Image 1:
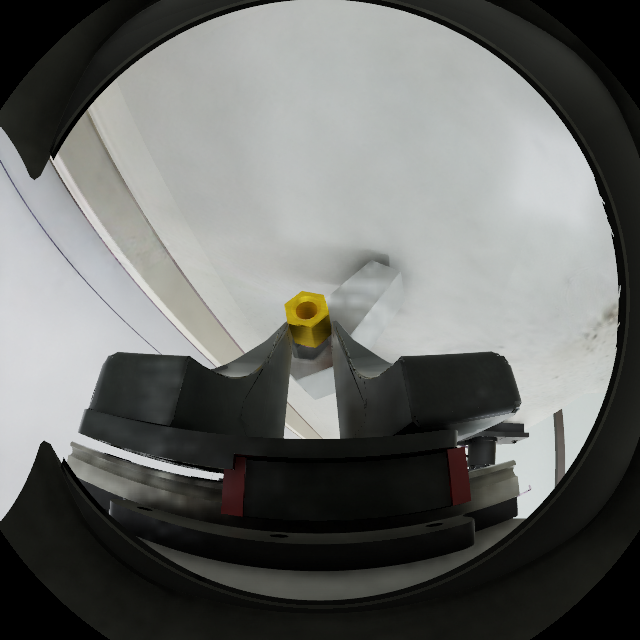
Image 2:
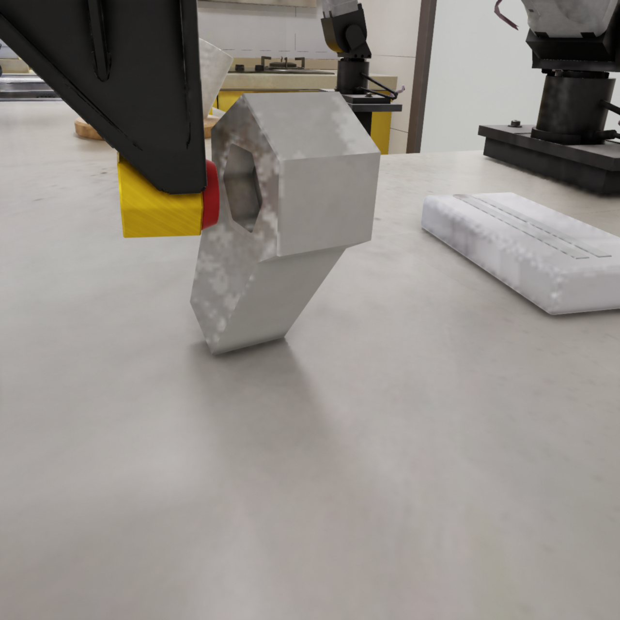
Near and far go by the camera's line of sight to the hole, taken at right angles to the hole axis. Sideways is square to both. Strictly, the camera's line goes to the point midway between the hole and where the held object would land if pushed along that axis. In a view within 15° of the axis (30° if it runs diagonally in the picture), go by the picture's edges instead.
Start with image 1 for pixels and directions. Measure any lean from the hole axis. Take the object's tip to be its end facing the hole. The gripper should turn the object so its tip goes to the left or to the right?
So the tip goes to the right.
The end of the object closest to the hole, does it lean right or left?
It leans left.
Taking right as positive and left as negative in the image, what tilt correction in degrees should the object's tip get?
9°
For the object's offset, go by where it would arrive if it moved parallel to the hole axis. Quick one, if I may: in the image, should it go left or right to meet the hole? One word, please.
left
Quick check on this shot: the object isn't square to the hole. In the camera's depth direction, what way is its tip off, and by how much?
Away from the camera, 11°
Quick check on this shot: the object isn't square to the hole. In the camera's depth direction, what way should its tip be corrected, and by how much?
Toward the camera, 11°
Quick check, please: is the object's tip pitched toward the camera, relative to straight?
No
